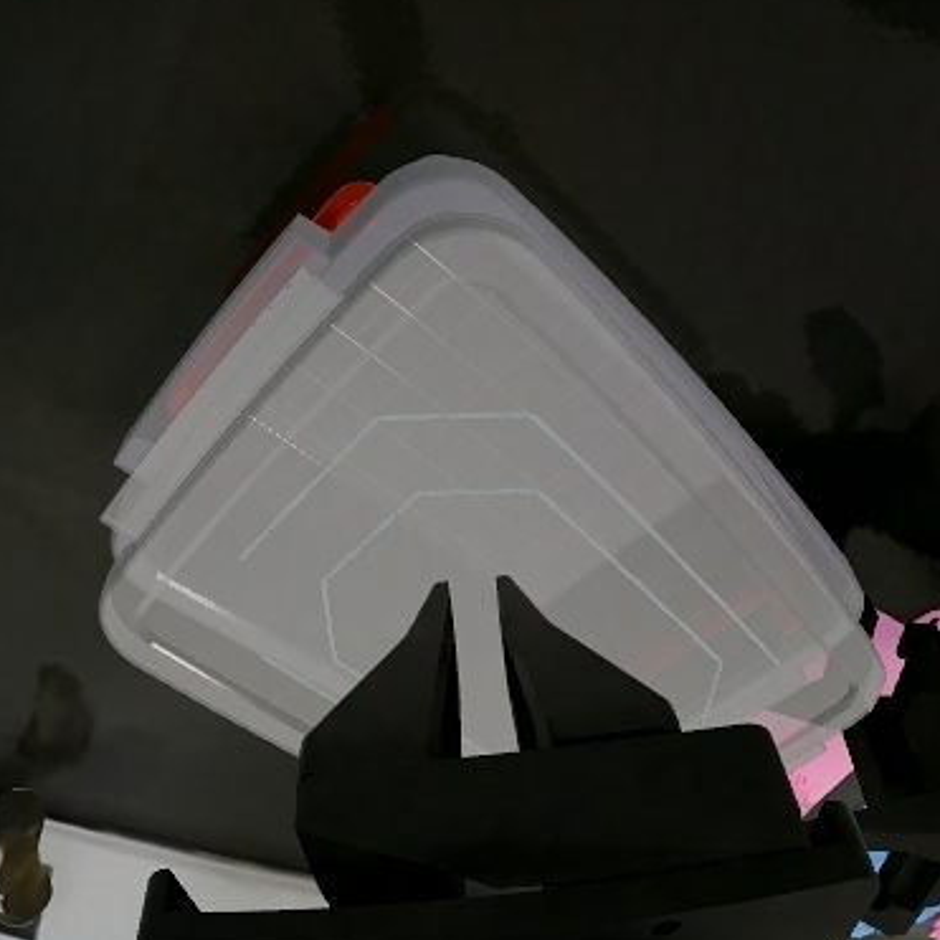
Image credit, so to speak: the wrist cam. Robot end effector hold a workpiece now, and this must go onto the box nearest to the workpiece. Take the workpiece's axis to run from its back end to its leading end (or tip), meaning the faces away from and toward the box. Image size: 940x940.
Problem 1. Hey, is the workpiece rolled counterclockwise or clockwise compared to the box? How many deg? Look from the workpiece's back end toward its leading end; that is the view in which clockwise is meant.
1° clockwise

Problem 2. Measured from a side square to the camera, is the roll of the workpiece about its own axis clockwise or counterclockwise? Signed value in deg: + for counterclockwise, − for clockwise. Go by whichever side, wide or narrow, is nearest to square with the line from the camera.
34

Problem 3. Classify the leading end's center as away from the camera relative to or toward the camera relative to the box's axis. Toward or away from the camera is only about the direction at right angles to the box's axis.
Away

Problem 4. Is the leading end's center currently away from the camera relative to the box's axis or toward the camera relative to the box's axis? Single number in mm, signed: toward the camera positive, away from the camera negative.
-11.5

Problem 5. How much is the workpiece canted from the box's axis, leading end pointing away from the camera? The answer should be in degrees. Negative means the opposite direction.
4

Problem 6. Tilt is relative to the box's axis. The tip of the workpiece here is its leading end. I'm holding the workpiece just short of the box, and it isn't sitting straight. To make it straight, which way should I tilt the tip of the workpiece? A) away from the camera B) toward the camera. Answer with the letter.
B
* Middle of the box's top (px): (525, 590)
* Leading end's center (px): (533, 643)
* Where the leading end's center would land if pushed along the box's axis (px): (529, 620)
